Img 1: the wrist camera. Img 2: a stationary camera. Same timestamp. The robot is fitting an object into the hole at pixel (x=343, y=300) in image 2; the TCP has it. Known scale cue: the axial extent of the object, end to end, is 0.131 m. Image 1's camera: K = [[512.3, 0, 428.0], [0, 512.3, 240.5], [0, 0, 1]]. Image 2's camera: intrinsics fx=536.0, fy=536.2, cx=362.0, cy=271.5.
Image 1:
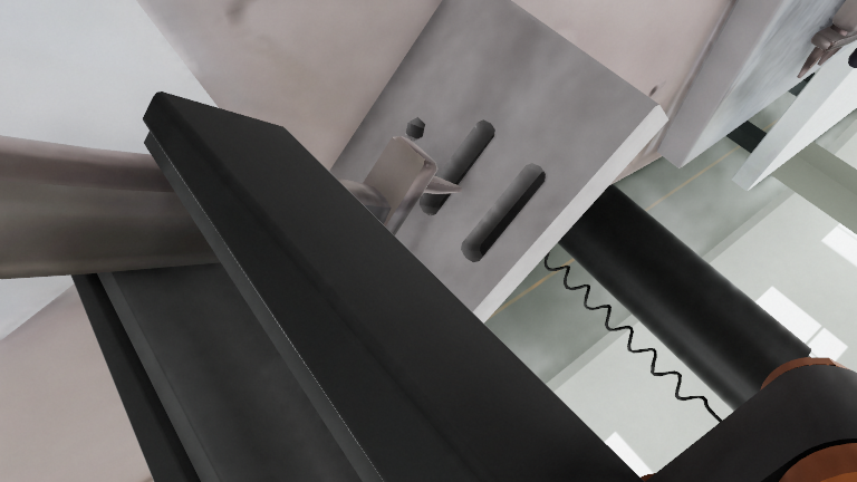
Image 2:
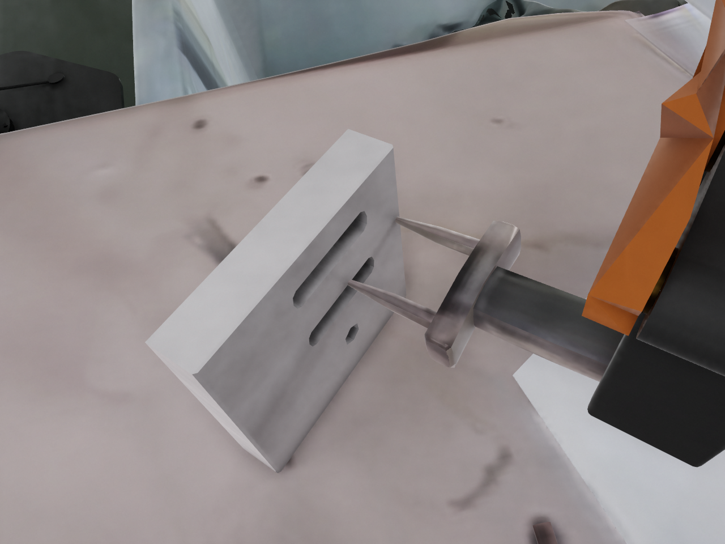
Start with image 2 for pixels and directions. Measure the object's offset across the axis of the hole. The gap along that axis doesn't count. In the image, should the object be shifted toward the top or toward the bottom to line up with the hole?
Toward the bottom
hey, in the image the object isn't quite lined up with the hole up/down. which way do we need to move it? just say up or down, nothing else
down
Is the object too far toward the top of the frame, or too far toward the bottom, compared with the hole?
Too far toward the top
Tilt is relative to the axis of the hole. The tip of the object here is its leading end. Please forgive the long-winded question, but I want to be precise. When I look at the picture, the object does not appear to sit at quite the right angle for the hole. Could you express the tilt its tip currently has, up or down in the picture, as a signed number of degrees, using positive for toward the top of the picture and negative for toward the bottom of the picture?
-3°
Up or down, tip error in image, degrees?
Down 3°
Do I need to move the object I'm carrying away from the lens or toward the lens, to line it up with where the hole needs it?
I need to move it toward the lens.
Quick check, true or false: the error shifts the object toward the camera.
False
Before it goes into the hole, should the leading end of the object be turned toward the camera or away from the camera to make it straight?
toward
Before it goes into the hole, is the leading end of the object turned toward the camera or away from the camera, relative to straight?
away
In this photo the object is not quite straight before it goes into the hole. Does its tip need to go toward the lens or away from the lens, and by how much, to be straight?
Toward the lens, 5°
